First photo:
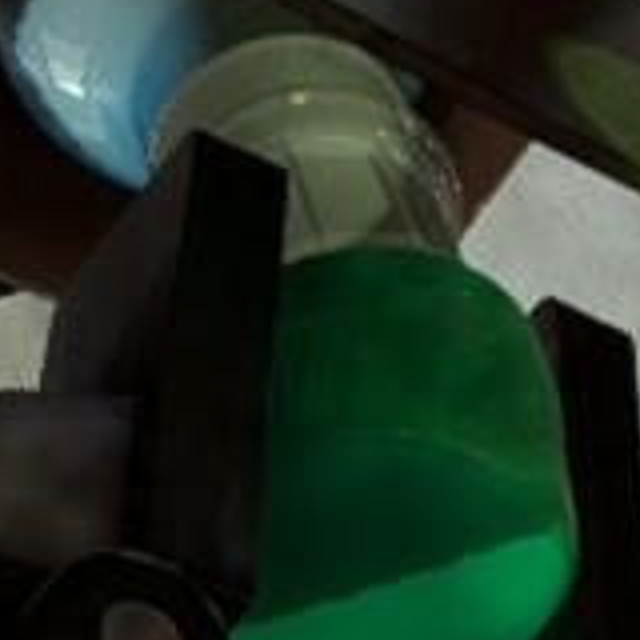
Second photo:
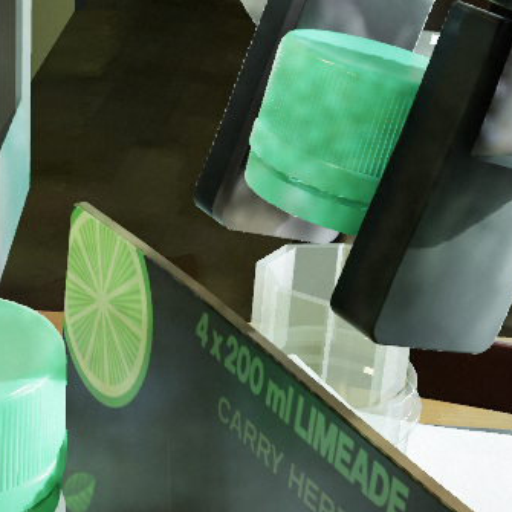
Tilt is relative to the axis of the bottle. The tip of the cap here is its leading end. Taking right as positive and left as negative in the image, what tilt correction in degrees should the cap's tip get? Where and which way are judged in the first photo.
-10°
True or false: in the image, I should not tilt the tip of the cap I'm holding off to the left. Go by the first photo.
False
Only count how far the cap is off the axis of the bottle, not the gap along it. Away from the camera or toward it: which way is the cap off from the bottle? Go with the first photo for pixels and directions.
toward
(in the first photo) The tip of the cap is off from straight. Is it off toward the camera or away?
toward
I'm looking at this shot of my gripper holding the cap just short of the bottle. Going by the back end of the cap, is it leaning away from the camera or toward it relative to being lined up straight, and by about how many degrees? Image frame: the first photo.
Away from the camera, 4°
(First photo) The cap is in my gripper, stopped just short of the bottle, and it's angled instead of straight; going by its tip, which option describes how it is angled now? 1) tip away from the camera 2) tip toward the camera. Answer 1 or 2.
2
